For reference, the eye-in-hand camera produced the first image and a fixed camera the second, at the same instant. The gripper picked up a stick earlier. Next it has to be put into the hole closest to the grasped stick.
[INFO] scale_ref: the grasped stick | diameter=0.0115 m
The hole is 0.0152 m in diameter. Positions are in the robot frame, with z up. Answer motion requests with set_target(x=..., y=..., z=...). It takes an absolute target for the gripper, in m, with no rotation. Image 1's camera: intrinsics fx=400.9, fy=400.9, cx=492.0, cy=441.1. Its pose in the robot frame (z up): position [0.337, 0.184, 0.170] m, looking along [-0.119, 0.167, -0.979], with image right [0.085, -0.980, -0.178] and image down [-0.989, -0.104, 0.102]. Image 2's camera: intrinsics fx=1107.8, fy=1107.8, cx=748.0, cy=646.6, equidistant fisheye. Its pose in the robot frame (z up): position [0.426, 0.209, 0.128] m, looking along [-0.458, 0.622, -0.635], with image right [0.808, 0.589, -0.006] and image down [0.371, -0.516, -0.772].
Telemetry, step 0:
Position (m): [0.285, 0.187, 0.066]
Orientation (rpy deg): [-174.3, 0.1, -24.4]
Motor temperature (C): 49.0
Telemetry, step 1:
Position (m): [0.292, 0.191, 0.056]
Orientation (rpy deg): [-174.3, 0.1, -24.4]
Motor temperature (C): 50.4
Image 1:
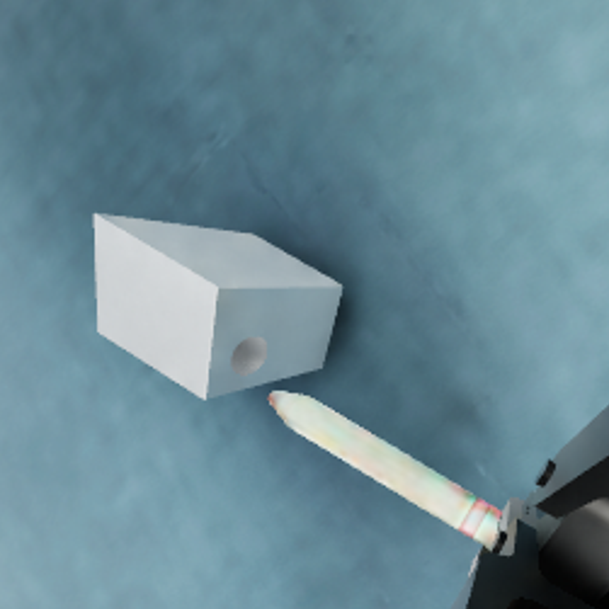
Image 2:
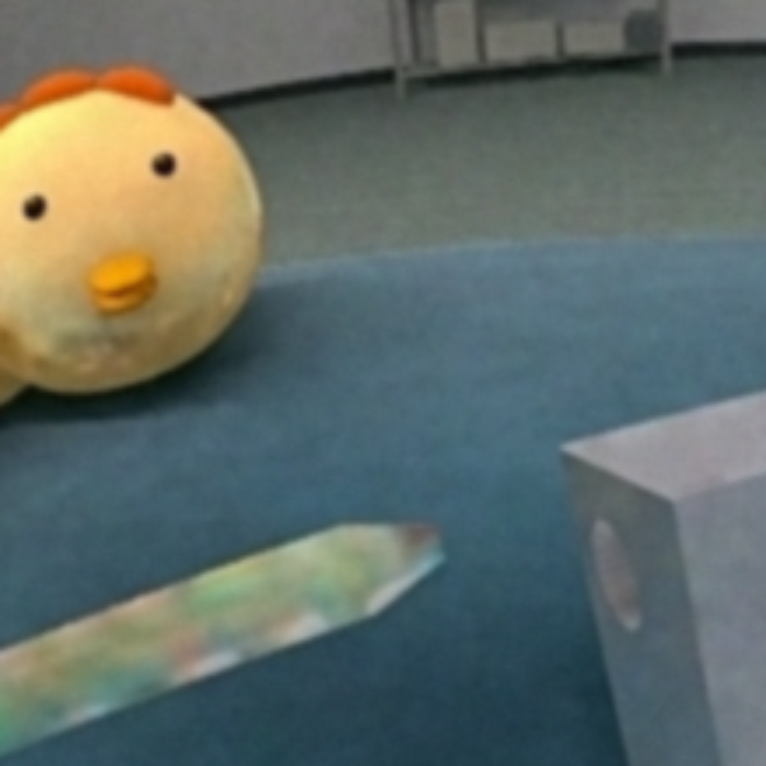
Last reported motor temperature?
50.4 C

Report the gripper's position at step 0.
[0.285, 0.187, 0.066]
